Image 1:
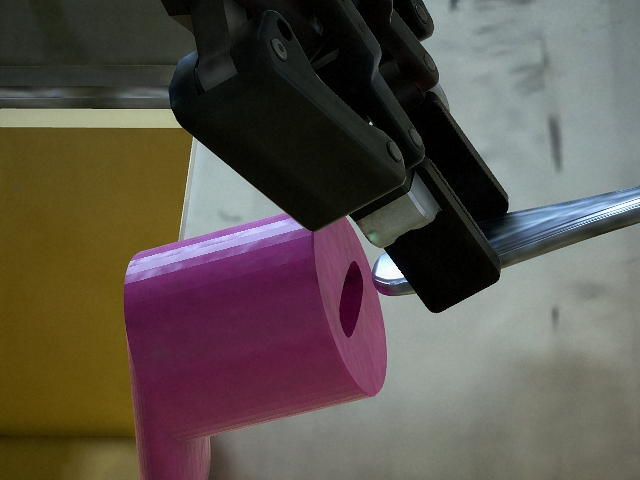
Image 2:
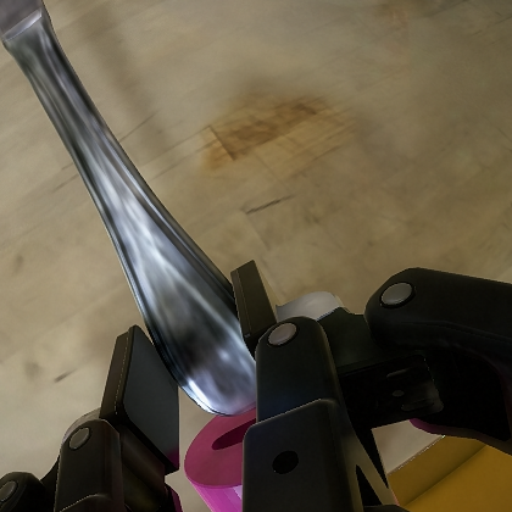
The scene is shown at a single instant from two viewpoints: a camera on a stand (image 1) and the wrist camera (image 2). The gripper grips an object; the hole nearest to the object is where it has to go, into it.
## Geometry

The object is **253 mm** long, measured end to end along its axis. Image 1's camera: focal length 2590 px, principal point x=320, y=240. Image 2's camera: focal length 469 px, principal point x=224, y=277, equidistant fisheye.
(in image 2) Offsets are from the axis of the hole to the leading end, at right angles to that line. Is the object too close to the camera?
Yes.
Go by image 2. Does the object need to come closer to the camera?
No.
